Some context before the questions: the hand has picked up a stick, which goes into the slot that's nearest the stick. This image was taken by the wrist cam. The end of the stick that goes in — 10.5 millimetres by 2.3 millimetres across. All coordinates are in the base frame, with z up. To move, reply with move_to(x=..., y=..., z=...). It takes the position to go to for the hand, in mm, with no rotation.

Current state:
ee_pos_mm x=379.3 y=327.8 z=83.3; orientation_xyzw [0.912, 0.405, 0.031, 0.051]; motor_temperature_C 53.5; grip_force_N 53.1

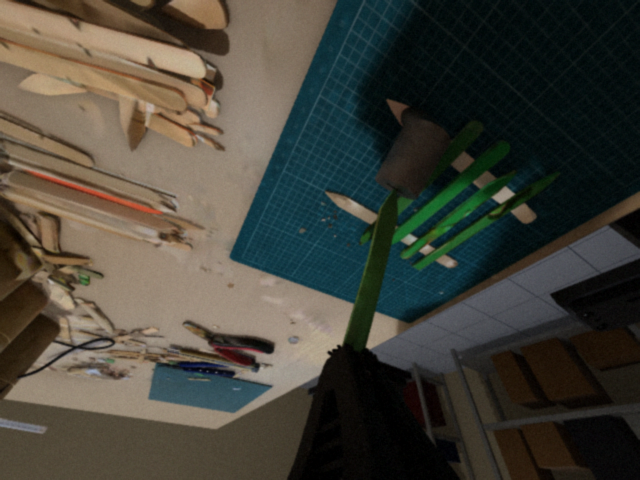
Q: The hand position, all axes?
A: x=379.3 y=327.8 z=83.3

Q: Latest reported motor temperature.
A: 53.5 C

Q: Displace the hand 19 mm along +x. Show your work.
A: Now at x=379.3 y=327.8 z=83.3
Move by x=19.0 y=0.0 z=0.0
x: 379.3 + 19.0 = 398.3
y: 327.8 + 0.0 = 327.8
z: 83.3 + 0.0 = 83.3
Final answer: move_to(x=398.3, y=327.8, z=83.3)
